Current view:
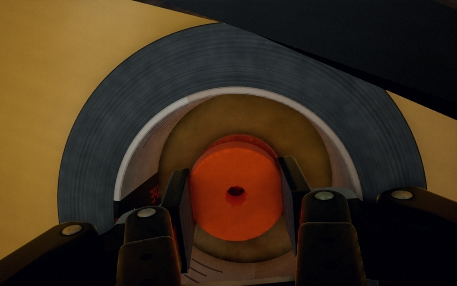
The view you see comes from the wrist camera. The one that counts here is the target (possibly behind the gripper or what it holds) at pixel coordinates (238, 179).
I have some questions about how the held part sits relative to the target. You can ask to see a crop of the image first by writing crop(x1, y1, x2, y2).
crop(130, 90, 320, 280)
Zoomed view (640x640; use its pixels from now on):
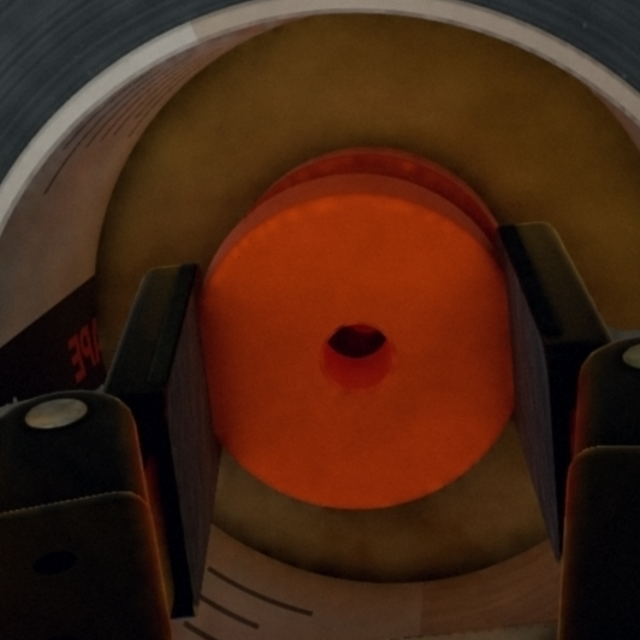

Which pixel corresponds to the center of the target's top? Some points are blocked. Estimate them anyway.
(365, 303)

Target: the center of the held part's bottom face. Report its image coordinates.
(356, 325)

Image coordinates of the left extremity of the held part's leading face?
(197, 327)

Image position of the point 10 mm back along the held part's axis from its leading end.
(358, 358)

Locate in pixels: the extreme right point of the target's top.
(517, 306)

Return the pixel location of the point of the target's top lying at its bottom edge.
(365, 448)

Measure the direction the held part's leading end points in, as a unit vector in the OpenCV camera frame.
[-0.01, -0.25, 0.97]

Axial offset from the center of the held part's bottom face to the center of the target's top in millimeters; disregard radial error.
Can't tell exactly when looking along the axis: roughly 0 to 15 mm. A side view would settle it.

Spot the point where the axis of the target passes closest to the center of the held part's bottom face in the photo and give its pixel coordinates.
(359, 323)

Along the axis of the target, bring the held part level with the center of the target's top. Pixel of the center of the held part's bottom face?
(362, 305)

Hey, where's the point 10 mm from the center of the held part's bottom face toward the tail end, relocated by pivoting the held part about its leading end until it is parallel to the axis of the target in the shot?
(349, 347)

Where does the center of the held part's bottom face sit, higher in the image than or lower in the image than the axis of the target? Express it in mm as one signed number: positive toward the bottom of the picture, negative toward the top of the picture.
+0.3

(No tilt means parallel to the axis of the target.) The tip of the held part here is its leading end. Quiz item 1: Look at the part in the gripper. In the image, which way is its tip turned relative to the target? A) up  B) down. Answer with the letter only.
A

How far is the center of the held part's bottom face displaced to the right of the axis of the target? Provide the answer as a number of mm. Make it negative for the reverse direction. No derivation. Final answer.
-0.4

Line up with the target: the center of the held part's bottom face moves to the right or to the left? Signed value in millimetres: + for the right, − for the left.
+0.4

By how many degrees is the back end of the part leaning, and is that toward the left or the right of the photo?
5°, toward the right.

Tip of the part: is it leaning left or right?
Left.
